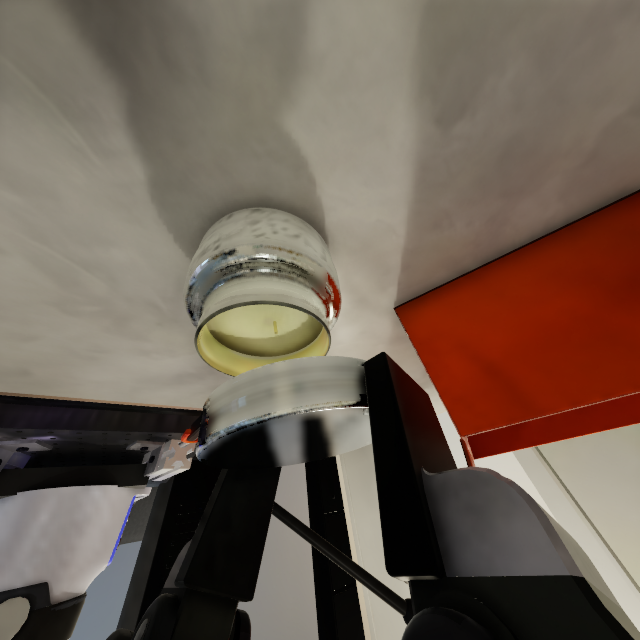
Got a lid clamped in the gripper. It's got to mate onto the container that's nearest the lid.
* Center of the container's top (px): x=267, y=350
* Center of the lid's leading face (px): x=303, y=404
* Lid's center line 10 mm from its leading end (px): x=307, y=435
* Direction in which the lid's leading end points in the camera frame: [-0.17, -0.73, 0.66]
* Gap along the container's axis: 28 mm
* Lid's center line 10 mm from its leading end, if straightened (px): x=306, y=435
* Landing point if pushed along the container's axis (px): x=297, y=341
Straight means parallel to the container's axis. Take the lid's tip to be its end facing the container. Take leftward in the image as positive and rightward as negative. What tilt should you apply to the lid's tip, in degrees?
-2°
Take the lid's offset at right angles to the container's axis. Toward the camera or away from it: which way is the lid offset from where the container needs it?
Toward
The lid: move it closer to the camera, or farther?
Farther
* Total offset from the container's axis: 14 mm
